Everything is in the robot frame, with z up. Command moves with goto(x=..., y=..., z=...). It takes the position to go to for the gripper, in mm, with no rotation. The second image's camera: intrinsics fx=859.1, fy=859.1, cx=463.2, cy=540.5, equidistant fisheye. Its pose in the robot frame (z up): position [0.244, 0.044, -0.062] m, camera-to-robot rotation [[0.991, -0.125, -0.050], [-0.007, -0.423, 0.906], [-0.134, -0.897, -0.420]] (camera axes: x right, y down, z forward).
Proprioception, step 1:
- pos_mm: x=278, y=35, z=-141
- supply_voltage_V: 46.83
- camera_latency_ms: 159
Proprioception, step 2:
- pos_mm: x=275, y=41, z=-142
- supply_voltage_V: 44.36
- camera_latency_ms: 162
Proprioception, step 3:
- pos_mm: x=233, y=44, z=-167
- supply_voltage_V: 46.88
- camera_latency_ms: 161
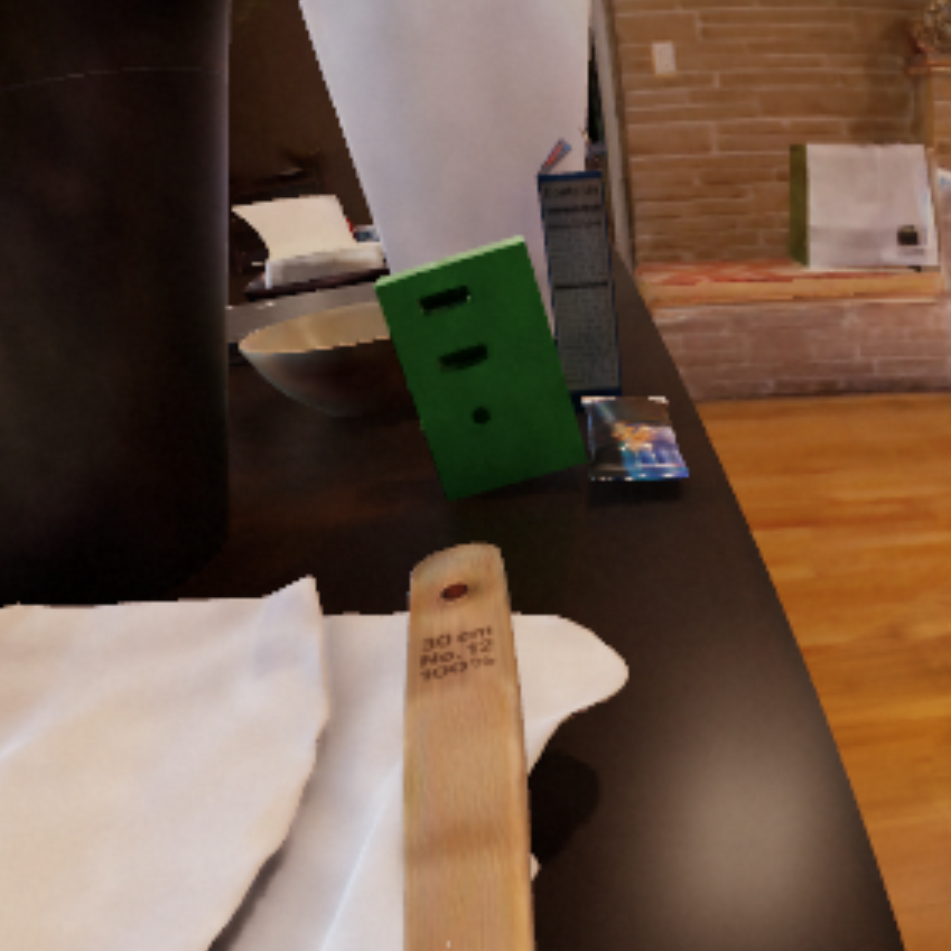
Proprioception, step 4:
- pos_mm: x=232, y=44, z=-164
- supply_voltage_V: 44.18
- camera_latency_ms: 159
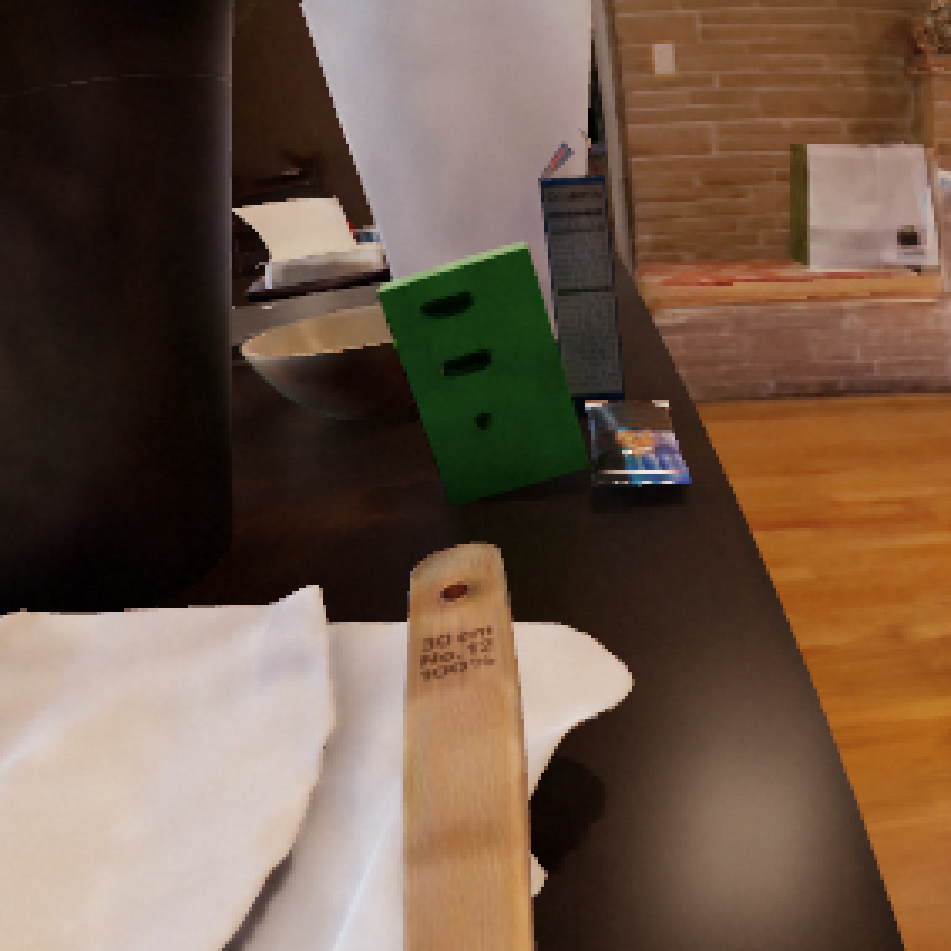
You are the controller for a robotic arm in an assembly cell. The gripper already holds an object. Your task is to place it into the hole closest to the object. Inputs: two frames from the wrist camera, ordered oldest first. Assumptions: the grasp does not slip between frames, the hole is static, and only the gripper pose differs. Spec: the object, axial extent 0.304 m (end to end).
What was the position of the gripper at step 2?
x=275, y=41, z=-142
